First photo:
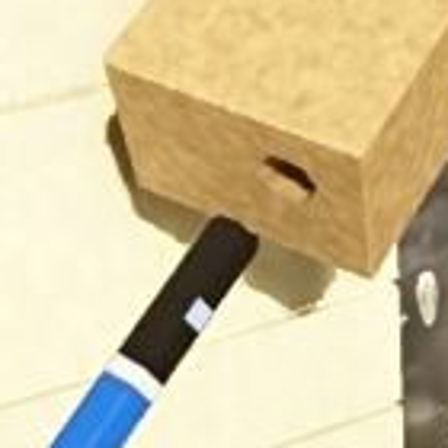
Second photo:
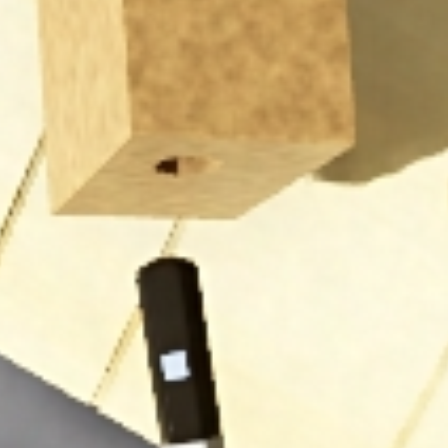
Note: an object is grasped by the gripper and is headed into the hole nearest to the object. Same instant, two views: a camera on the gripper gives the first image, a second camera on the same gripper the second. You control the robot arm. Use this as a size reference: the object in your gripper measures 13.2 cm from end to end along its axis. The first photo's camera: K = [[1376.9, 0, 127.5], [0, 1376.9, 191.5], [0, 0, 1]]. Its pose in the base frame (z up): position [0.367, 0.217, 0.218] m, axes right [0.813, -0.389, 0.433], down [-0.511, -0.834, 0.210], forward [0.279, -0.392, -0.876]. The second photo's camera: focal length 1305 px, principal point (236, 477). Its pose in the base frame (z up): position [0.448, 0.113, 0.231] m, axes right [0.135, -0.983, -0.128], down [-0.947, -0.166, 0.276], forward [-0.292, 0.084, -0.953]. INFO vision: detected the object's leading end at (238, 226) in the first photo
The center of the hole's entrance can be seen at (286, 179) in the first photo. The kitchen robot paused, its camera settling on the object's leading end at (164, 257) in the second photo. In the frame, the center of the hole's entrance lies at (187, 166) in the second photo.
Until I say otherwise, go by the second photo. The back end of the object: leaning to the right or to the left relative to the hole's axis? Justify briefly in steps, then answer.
Leading end at (164, 257)
20 mm back along its center line: (188, 417)
If it were straight, that would be at (174, 418)
The difference has a component of 13.8 px to the right
At about 8.05 px/mm, that's 13.8 / 8.05 = 1.7 mm
Its back end leans asin(1.7 / 20) = 5° that way, so its leading end points to the left
=> Right
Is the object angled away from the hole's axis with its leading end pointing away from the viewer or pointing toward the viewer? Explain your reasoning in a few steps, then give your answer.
If it were straight, the object would be seen about 79° from end-on
It's seen about 84° from end-on
Its back end leans 84 - 79 = 5° away from the viewer, so its leading end points toward the viewer
=> Toward
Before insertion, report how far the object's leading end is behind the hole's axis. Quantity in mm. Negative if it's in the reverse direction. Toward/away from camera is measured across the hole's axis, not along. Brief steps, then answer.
The second photo: leading end at (164, 257), hole at (187, 166)
The first photo: leading end at (238, 226), hole at (286, 179)
Let g be the gap along the axis, d the offset away from the second photo's camera, and s the offset to the right in the second photo
s ≈ -3.6 mm
In the second photo it looks 10.9 mm out along the axis: 0.97 g + 0.26 d = 10.9
In the first photo it looks -1.7 mm across the axis (right is positive): -0.72 d + 0.69 s = -1.7
Solving: g = 11.5 mm, d = -1.1 mm
=> -1.1
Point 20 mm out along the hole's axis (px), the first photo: (209, 293)
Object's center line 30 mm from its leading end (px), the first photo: (105, 418)
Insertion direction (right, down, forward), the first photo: [0.54, -0.73, 0.43]
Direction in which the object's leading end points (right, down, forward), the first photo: [0.56, -0.77, 0.31]
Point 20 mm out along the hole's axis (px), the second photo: (197, 324)
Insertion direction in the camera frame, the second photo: [-0.06, -1.00, 0.03]
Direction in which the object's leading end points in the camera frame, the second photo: [-0.15, -0.99, -0.07]
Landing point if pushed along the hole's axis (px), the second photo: (158, 165)
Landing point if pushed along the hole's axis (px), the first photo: (283, 161)
